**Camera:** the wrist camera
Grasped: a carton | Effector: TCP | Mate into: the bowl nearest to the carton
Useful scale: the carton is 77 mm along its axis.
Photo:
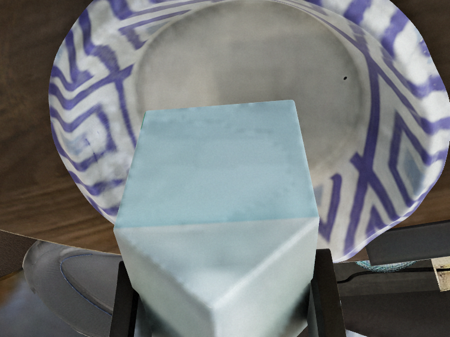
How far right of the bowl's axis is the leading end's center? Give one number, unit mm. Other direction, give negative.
-4.9
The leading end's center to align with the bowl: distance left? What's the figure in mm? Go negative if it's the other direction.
-4.9
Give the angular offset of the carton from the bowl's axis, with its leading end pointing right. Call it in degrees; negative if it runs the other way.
-6
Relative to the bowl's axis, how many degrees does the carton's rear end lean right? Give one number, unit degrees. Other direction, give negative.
6
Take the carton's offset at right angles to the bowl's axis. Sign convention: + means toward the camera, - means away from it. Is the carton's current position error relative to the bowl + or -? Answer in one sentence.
The error is +.
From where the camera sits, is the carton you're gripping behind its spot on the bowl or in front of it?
In front
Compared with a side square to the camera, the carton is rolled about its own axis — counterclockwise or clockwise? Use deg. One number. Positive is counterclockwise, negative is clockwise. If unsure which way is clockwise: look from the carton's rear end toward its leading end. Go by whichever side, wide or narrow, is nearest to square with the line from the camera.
5
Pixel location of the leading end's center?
(225, 161)
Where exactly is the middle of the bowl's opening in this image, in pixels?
(238, 164)
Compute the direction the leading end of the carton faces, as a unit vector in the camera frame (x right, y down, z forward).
[0.01, -0.65, 0.76]
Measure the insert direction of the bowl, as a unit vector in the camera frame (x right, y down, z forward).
[0.12, -0.65, 0.75]
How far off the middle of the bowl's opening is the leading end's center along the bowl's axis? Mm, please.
5.1 mm
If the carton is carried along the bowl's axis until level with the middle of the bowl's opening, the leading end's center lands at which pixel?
(227, 153)
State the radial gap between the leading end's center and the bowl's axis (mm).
6.7 mm
